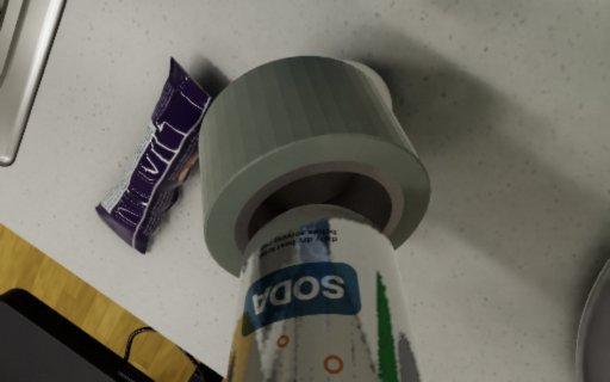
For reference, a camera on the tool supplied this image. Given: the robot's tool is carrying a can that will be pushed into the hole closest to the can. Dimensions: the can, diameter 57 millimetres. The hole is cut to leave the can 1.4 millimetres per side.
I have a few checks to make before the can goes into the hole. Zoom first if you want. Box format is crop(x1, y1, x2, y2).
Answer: crop(200, 32, 550, 382)
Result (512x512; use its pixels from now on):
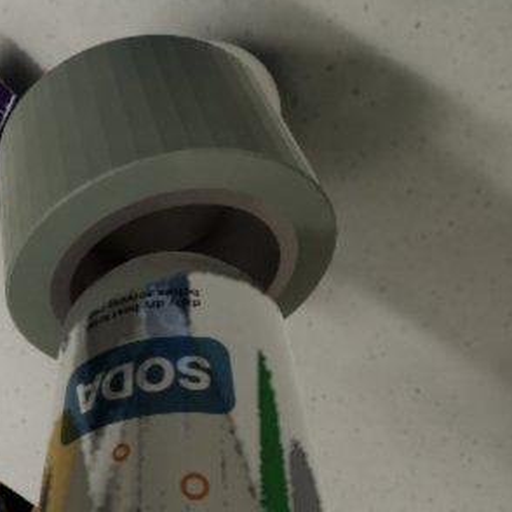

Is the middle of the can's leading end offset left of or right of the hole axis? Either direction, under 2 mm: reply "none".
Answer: left

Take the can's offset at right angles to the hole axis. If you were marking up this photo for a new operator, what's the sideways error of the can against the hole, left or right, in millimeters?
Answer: Left, 3.6 mm

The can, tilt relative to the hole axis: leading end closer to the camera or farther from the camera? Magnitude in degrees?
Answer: farther, 9°

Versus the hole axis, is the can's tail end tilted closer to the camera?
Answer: yes

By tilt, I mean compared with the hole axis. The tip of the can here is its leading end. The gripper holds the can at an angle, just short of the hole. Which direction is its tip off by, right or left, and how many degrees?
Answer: Right, 9 degrees

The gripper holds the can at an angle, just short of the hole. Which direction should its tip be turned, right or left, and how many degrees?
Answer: Left, 9 degrees

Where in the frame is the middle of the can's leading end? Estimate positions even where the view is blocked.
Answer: (172, 314)

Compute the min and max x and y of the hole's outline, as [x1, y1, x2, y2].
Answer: [69, 203, 279, 345]

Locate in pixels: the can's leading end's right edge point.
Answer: (259, 300)

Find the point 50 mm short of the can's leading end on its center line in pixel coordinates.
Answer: (180, 494)

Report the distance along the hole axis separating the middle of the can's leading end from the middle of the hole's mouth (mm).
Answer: 10.0 mm

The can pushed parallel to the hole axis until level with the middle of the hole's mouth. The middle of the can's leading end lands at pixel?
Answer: (164, 285)
